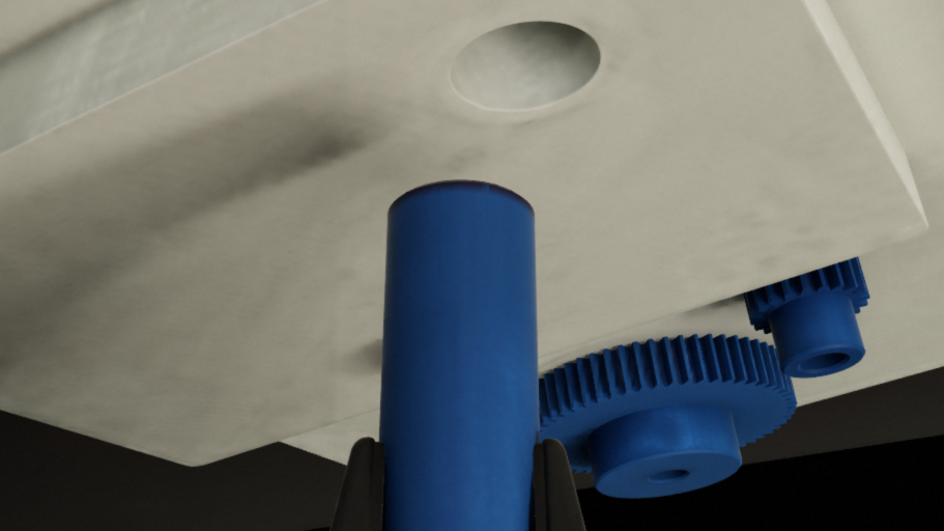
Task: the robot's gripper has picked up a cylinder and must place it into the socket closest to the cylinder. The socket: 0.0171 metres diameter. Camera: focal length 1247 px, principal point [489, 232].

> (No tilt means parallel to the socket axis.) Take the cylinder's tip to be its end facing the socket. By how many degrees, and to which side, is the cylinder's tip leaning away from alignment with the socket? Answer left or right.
7 degrees, right
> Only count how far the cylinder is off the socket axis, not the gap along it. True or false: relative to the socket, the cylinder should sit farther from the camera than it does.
True
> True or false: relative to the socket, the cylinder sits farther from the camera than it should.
False
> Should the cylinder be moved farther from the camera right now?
Yes
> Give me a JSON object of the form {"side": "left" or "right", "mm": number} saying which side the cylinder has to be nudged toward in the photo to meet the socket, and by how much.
{"side": "right", "mm": 9.4}
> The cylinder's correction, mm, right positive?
9.4 mm
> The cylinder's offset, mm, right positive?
-9.4 mm
